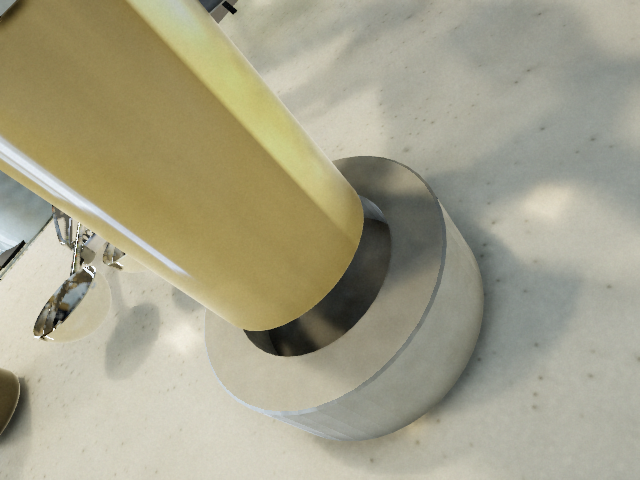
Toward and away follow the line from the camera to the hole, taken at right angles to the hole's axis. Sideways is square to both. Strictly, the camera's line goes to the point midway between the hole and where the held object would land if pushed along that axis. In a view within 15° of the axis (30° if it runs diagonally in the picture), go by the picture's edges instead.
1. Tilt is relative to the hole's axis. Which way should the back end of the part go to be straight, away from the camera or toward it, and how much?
Toward the camera, 5 degrees.
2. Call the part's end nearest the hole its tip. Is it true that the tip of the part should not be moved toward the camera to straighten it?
Yes
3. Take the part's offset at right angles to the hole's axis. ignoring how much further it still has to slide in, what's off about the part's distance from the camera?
it's too far
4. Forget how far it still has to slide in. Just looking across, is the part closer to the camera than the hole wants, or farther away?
farther away
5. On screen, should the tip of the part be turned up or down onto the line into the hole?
up
